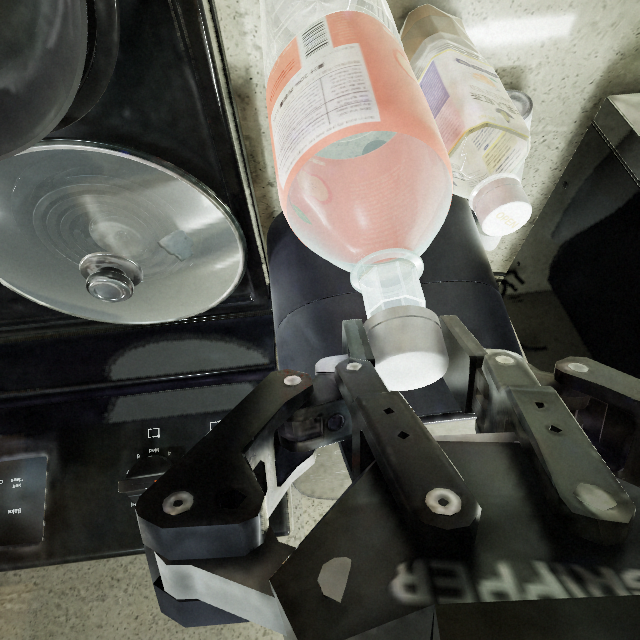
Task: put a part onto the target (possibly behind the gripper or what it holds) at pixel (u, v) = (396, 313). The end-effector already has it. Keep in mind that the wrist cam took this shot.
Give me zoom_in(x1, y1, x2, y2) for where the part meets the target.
zoom_in(330, 230, 490, 390)
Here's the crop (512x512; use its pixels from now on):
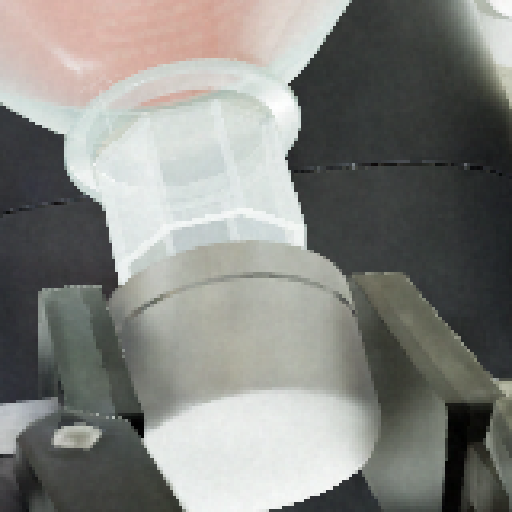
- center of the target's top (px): (212, 266)
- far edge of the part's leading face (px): (237, 380)
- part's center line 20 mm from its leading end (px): (252, 456)
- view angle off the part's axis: 55.7°
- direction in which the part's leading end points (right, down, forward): [-0.06, -0.80, 0.60]
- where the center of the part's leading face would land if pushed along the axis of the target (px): (207, 255)
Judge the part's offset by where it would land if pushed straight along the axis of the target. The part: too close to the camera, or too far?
Too close
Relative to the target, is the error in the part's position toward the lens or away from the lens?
Toward the lens
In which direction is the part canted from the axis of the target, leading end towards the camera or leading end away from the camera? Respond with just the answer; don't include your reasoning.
away
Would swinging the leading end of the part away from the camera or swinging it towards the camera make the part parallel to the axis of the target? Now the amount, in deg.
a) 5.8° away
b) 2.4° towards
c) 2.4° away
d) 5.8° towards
d
